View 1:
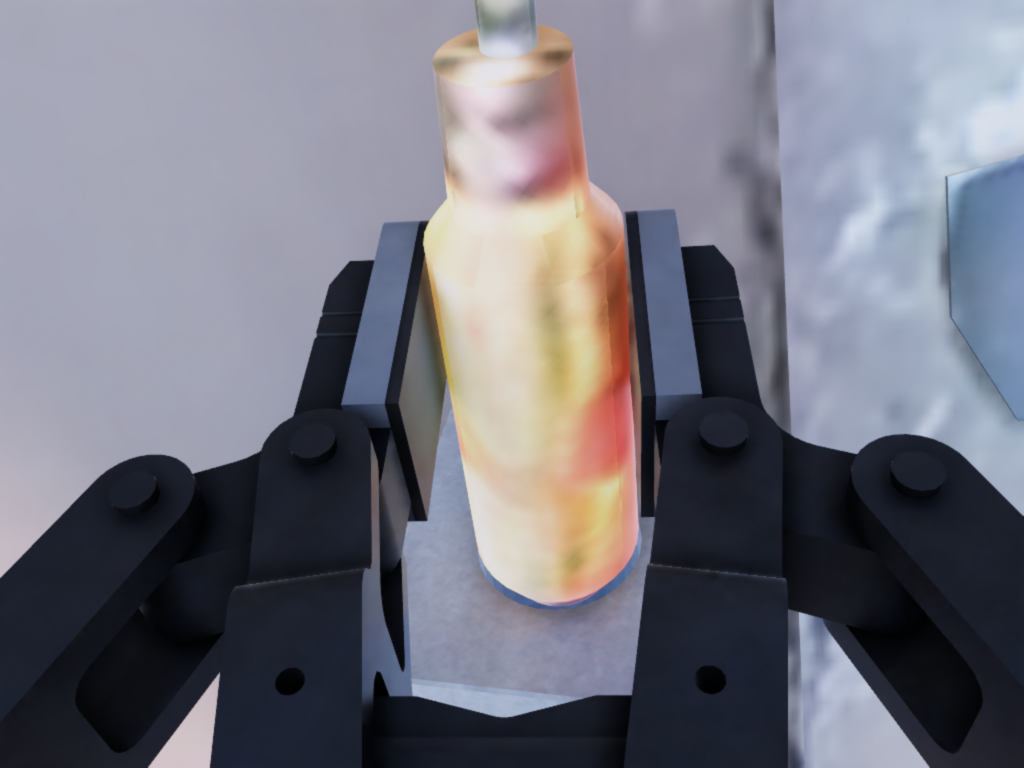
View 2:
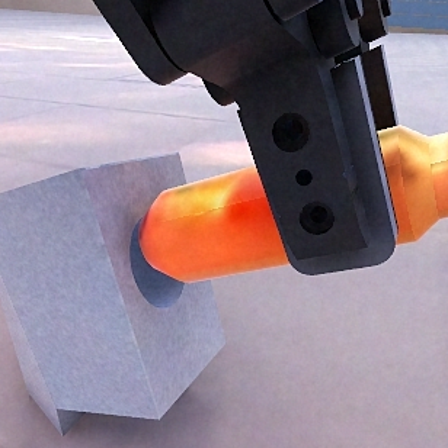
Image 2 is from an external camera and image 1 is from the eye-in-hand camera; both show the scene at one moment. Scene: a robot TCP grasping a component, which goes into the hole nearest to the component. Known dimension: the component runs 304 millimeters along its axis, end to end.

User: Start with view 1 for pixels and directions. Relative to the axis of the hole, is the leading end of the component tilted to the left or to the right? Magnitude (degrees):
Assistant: Left, 1.3°
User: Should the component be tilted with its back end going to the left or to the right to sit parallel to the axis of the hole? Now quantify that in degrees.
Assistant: Left, 1.3°
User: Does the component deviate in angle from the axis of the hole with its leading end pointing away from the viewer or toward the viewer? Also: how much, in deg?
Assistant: Away, 2.9°
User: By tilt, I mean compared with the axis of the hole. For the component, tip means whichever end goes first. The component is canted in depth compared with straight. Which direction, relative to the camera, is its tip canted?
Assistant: Away from the camera
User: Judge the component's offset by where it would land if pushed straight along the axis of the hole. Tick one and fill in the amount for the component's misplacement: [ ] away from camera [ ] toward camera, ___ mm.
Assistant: Toward camera, 7.1 mm
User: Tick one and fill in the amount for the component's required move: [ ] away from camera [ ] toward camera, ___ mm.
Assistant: Away from camera, 7.1 mm
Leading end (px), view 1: (560, 562)
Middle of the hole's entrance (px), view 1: (558, 540)
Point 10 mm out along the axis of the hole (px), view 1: (553, 503)
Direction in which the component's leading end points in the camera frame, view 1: [0.10, 0.73, 0.68]
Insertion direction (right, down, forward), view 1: [0.12, 0.76, 0.64]
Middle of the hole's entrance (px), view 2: (160, 261)
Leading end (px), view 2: (157, 241)
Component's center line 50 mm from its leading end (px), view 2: (311, 208)
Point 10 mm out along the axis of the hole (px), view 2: (185, 258)
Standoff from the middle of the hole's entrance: 2.2 mm
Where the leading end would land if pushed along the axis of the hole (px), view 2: (151, 242)
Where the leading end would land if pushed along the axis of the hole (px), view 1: (561, 570)
